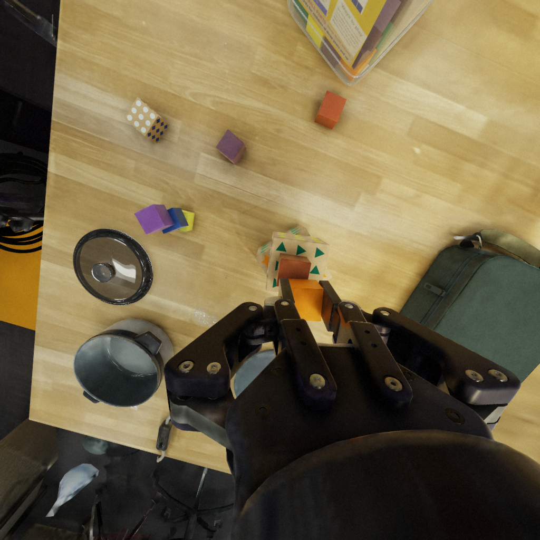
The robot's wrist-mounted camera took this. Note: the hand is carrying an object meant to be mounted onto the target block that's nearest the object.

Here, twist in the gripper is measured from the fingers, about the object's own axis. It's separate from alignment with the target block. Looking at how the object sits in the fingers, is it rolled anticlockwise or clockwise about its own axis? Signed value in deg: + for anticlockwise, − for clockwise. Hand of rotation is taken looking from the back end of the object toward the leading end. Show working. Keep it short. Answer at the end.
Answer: Across its leading end, its midline runs from [285, 292] to [315, 294]
Square in the fingers, that would run from [285, 292] to [315, 294]
So it's rolled about 0°
Final answer: 0

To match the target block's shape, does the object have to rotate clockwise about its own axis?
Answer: yes

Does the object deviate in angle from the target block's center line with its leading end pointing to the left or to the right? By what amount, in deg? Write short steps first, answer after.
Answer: Leading end at [300, 293]
20 mm back along its center line: [304, 302]
If it were straight, that would be at [303, 303]
The difference has a component of 1.4 px to the right
At about 1.33 px/mm, that's 1.4 / 1.33 = 1.1 mm
Its back end leans asin(1.1 / 20) = 3° that way, so its leading end points to the left
Final answer: left, 3 deg

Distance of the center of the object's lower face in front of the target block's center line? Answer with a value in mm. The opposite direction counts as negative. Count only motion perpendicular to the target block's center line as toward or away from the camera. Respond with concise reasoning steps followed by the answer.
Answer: Leading end at [300, 293], target block at [293, 274]
Gap along the axis ≈ 3.4 mm
Pushed straight on, it lands at [299, 292]
Its miss has a component of 18.1 px away from the viewer
Scale that way ≈ 1.11 px/mm
Offset = 18.1 / 1.11 = 16.3 mm
Final answer: -16.3

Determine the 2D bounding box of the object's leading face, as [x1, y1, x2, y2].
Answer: [284, 278, 316, 308]

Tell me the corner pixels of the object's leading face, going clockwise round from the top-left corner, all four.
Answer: [286, 278], [316, 279], [313, 308], [284, 307]

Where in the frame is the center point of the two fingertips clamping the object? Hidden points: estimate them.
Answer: [302, 290]

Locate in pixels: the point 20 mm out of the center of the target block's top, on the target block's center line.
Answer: [296, 282]

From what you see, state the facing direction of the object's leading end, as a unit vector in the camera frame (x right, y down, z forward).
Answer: [-0.02, -0.22, 0.97]

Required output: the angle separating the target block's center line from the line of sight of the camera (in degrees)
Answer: 18 deg

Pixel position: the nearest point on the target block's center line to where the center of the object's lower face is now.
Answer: [294, 276]

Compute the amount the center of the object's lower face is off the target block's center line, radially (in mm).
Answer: 16.3 mm
